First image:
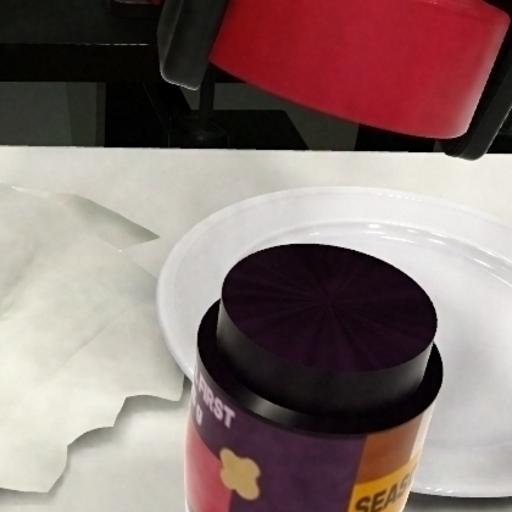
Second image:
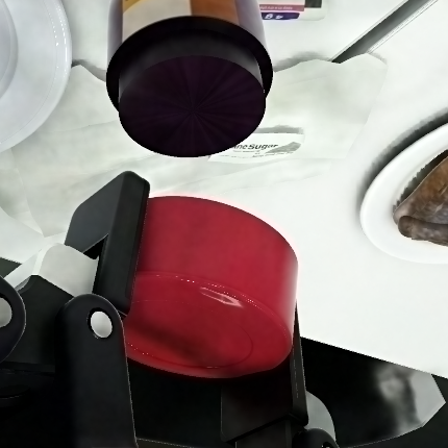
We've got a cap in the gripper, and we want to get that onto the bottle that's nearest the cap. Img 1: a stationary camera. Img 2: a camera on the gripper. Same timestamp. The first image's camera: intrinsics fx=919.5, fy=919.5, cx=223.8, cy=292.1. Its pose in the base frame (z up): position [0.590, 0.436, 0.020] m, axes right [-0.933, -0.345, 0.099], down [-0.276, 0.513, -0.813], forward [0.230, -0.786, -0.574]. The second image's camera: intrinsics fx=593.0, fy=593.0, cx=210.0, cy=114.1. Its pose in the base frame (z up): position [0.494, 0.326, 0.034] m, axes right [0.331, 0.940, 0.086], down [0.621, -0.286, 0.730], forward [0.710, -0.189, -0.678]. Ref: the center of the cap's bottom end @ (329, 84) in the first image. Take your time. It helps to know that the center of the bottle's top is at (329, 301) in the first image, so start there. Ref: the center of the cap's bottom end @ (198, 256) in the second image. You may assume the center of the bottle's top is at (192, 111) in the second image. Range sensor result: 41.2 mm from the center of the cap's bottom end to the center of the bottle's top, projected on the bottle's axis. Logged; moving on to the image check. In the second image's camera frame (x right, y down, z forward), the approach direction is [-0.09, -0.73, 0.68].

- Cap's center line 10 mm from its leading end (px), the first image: (349, 27)
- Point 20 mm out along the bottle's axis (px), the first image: (347, 212)
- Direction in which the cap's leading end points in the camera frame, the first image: [-0.28, 0.87, 0.41]
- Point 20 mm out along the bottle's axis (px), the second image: (197, 166)
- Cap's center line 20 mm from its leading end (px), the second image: (182, 333)
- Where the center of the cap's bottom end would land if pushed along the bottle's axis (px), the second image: (188, 132)
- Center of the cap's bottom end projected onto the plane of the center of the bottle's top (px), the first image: (296, 278)
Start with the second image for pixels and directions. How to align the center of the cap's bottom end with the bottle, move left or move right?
Right
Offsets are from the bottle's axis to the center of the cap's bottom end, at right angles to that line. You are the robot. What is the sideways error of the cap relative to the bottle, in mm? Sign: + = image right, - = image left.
-1.9 mm
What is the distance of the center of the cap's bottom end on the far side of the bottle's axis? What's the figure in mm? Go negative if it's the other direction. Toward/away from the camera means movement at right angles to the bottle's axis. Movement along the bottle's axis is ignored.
+9.2
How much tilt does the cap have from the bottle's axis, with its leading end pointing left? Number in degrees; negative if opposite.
-14
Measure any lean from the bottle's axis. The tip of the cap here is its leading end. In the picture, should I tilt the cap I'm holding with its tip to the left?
Yes
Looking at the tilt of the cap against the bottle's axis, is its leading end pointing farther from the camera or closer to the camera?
Farther
